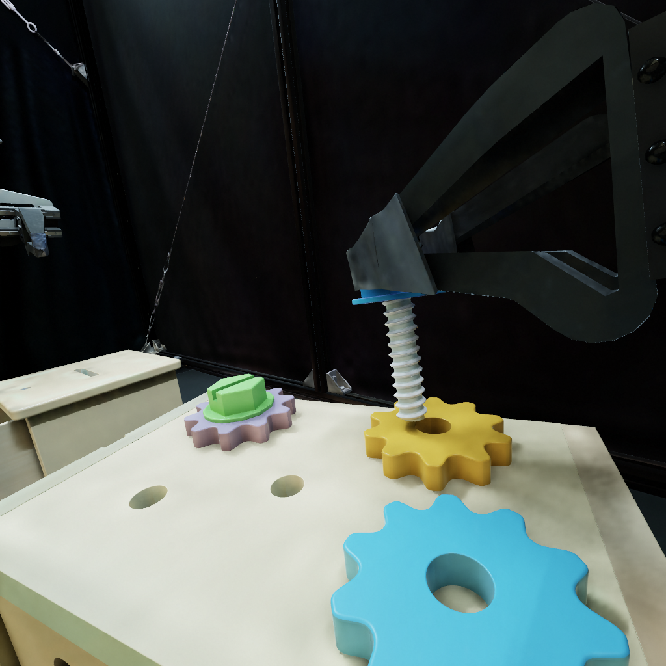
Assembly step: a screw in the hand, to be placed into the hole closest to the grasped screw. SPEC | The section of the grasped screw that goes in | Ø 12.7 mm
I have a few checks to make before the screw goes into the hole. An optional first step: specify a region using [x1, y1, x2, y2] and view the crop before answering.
[290, 260, 500, 470]
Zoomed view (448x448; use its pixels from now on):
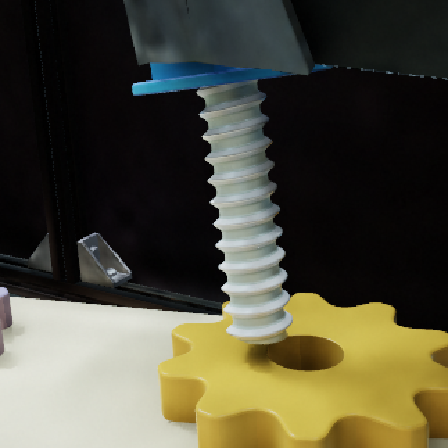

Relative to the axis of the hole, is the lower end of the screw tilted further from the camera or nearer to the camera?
nearer

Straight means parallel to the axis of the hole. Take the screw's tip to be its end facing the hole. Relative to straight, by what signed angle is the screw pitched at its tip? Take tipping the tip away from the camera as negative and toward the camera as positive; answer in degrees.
+6.7°

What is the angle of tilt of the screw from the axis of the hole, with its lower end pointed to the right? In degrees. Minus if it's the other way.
3.6
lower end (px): [257, 336]
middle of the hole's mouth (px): [305, 351]
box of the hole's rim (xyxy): [267, 334, 344, 370]
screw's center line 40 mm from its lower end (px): [230, 118]
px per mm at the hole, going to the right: 5.7
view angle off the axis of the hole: 62.1 degrees
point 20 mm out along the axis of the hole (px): [300, 248]
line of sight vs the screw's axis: 70.0 degrees
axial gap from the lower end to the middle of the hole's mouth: 3.7 mm
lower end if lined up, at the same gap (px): [304, 333]
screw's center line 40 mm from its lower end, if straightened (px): [244, 121]
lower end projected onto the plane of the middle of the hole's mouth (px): [258, 354]
